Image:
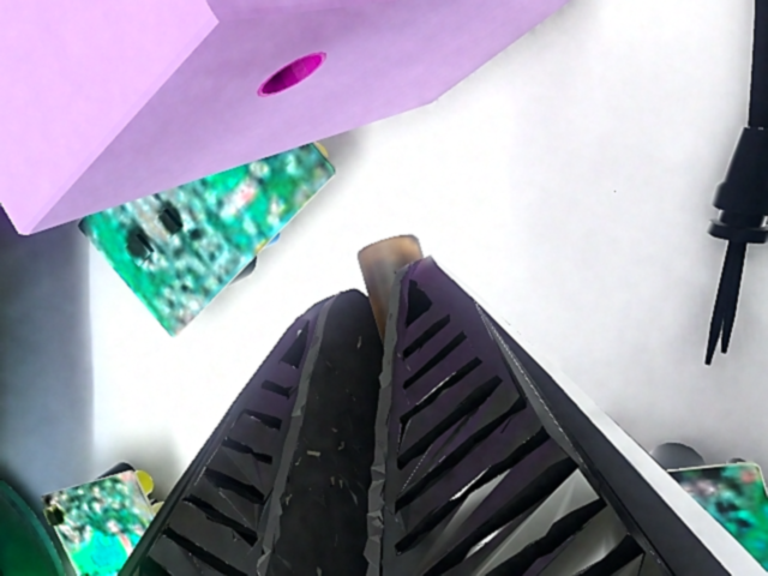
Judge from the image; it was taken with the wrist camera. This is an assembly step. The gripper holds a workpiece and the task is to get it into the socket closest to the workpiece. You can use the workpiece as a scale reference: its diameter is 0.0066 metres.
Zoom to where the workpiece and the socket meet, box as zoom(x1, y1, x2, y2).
zoom(180, 0, 580, 400)
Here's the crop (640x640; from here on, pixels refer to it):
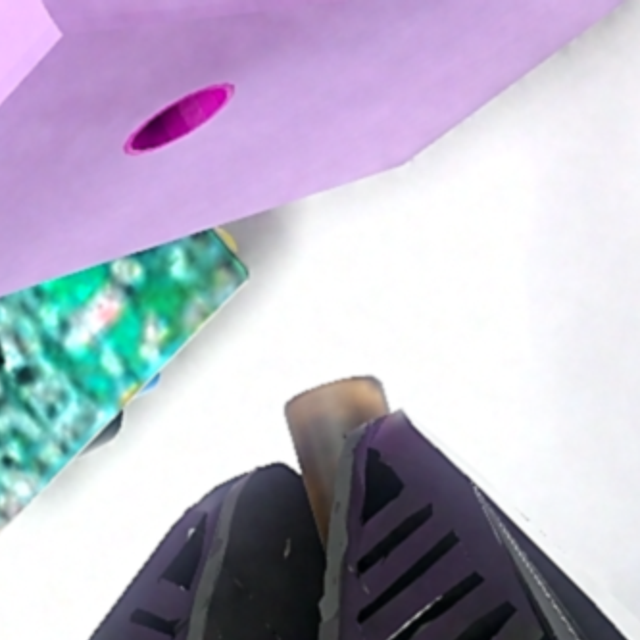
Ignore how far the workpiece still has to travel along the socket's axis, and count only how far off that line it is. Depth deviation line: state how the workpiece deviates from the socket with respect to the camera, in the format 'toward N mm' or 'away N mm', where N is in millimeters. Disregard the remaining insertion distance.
toward 2.3 mm
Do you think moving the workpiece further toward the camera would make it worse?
Yes
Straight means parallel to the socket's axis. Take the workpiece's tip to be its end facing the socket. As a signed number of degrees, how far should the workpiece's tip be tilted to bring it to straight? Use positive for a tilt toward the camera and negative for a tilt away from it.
+12°
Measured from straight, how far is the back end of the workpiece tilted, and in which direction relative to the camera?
12°, toward the camera
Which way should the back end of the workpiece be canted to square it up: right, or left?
It should be canted right.
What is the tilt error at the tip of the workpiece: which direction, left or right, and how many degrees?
Right, 13°
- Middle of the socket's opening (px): [179, 120]
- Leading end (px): [331, 392]
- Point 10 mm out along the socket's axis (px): [255, 251]
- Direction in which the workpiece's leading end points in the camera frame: [-0.28, -0.95, 0.16]
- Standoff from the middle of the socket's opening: 20.6 mm
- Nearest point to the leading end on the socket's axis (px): [336, 390]
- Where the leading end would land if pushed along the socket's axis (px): [169, 114]
